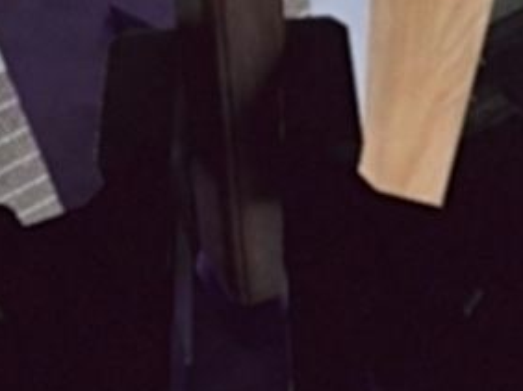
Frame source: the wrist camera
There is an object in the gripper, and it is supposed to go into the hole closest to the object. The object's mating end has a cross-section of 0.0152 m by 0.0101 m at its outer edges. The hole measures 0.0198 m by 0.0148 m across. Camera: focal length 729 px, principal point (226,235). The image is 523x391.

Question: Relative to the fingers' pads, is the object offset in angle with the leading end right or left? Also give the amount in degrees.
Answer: 0°

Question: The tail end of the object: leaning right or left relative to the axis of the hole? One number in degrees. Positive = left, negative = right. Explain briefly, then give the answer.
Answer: Leading end at (246,279)
30 mm back along its center line: (233,101)
If it were straight, that would be at (240,165)
The difference has a component of 5.4 px left
At about 8.32 px/mm, that's 5.4 / 8.32 = 0.6 mm
Its tail end leans asin(0.6 / 30) = 1° that way, so its leading end points right
=> +1

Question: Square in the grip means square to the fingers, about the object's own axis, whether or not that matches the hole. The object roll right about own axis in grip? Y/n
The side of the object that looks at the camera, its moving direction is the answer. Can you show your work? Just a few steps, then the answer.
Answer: Across its leading end, its midline runs from (220,287) to (271,270)
Square in the fingers, that would run from (218,280) to (274,278)
So it's rolled about 24° right
=> Yes

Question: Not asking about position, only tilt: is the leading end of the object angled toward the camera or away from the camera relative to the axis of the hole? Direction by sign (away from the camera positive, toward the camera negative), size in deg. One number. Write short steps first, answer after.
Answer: Leading end at (246,279)
30 mm back along its center line: (233,101)
If it were straight, that would be at (240,165)
The difference has a component of 74.5 px away from the camera
At about 6.66 px/mm, that's 74.5 / 6.66 = 11.2 mm
Its tail end leans asin(11.2 / 30) = 22° that way, so its leading end points toward the camera
=> -22

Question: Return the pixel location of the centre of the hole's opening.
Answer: (257,284)

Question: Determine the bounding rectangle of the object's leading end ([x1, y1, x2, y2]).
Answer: [208, 248, 285, 313]

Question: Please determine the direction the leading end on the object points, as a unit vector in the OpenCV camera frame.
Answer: [0.07, 0.78, 0.62]

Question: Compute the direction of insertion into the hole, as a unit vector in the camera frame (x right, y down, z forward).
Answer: [0.05, 0.49, 0.87]

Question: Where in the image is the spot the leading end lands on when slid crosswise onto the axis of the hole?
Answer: (256,276)

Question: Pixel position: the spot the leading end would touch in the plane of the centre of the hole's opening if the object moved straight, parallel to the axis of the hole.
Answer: (246,286)
